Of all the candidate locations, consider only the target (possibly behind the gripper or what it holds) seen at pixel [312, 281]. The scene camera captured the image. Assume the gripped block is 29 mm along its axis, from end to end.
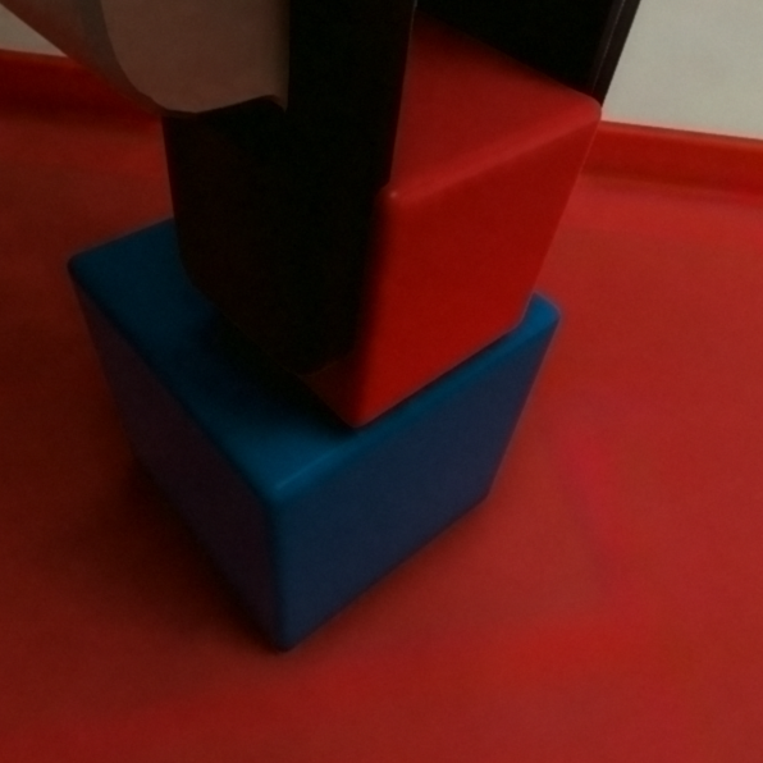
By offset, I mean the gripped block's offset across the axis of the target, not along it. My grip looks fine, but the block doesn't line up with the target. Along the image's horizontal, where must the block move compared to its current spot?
To the left of it.

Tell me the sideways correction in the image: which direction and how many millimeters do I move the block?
Left, 6.9 mm

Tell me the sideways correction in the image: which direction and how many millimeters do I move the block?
Left, 6.9 mm

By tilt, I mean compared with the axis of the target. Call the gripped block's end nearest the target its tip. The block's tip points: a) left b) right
a

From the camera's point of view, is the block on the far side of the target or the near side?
The near side

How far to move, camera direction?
7.8 mm away from the camera.
